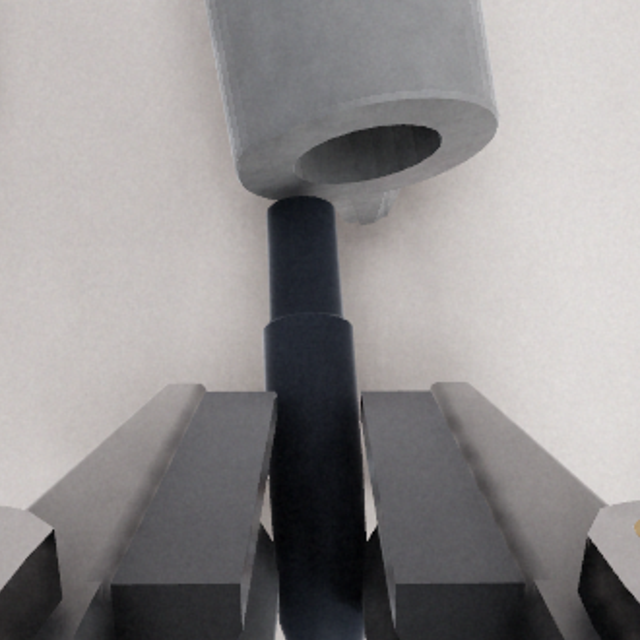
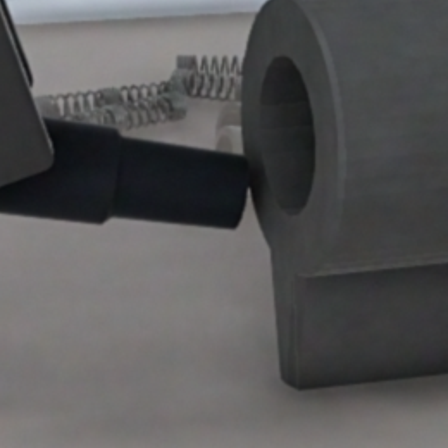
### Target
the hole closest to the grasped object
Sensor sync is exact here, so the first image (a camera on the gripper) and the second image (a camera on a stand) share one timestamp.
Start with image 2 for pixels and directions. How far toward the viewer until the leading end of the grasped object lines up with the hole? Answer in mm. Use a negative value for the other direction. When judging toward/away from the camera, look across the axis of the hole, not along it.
10.0
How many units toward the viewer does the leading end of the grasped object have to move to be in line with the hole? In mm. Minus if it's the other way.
10.0
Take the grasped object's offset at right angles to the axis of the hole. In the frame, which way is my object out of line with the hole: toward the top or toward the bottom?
bottom
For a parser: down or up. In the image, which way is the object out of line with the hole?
down
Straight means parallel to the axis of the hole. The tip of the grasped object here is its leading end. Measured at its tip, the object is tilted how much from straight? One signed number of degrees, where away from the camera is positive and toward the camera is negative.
-3°
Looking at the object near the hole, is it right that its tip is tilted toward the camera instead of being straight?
Yes
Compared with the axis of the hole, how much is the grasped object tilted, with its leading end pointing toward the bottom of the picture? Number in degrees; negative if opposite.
13
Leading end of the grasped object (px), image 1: (300, 213)
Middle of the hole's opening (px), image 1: (367, 156)
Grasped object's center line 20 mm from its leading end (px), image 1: (310, 382)
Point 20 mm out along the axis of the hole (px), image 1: (399, 345)
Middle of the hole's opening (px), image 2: (286, 135)
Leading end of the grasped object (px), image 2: (237, 192)
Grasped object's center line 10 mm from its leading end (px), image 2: (144, 180)
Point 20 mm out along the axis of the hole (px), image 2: (91, 153)
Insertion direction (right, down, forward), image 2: [0.98, -0.10, 0.16]
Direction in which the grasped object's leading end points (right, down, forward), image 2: [0.99, 0.12, 0.11]
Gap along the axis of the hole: 2.2 mm
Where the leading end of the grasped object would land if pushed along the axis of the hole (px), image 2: (258, 190)
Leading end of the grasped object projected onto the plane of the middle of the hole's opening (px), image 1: (297, 193)
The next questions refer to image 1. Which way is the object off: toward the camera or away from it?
Away from the camera, 7.6 mm.
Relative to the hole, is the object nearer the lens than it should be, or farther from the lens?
Farther
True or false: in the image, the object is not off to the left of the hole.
False
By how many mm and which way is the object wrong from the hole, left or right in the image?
8.3 mm left
